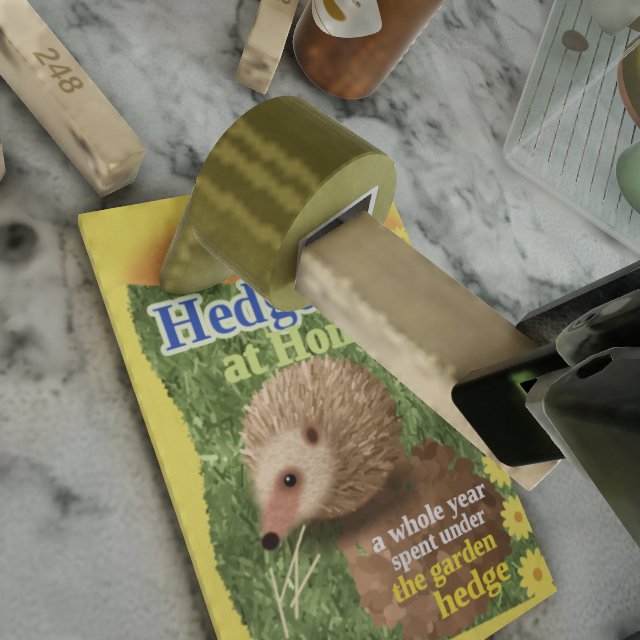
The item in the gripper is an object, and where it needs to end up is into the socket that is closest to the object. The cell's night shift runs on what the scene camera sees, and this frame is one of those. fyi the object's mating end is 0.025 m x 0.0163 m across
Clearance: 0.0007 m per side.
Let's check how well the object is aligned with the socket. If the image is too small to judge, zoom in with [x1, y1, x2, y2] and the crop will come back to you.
[140, 80, 500, 440]
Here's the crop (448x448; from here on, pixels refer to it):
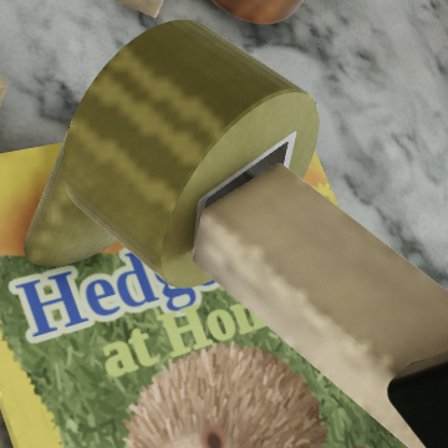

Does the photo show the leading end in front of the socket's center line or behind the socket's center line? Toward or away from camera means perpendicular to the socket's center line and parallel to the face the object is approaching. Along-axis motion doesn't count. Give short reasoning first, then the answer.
Leading end at [235, 210], socket at [244, 196]
Gap along the axis ≈ 2.4 mm
Pushed straight in, it lands at [226, 204]
Its miss has a component of 8.9 px toward the viewer
Scale that way ≈ 1.9 px/mm
Offset = 8.9 / 1.9 = 4.7 mm
Answer: In front

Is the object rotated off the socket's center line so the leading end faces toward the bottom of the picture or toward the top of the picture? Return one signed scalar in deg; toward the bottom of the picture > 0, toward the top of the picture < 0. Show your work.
Leading end at [235, 210]
30 mm back along its center line: [341, 294]
If it were straight, that would be at [342, 293]
The difference has a component of 1.2 px toward the bottom of the picture
At about 4.97 px/mm, that's 1.2 / 4.97 = 0.2 mm
Its back end leans asin(0.2 / 30) = 0° that way
Answer: 0

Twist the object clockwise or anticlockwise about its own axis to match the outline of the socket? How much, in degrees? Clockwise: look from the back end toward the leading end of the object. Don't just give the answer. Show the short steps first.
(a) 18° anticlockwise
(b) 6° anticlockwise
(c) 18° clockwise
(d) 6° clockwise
Across its leading end, its midline runs from [195, 235] to [271, 188]
Matched to the socket, that would run from [194, 239] to [272, 183]
So it's rolled about 6° clockwise
Answer: b

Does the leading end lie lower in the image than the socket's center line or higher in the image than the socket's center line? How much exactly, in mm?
Lower, 3.7 mm
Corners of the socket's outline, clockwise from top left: [205, 197], [288, 140], [276, 195], [200, 251]
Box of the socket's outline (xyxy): [200, 140, 288, 251]
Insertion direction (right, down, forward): [-0.72, -0.60, 0.35]
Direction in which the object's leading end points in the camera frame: [-0.71, -0.61, 0.35]
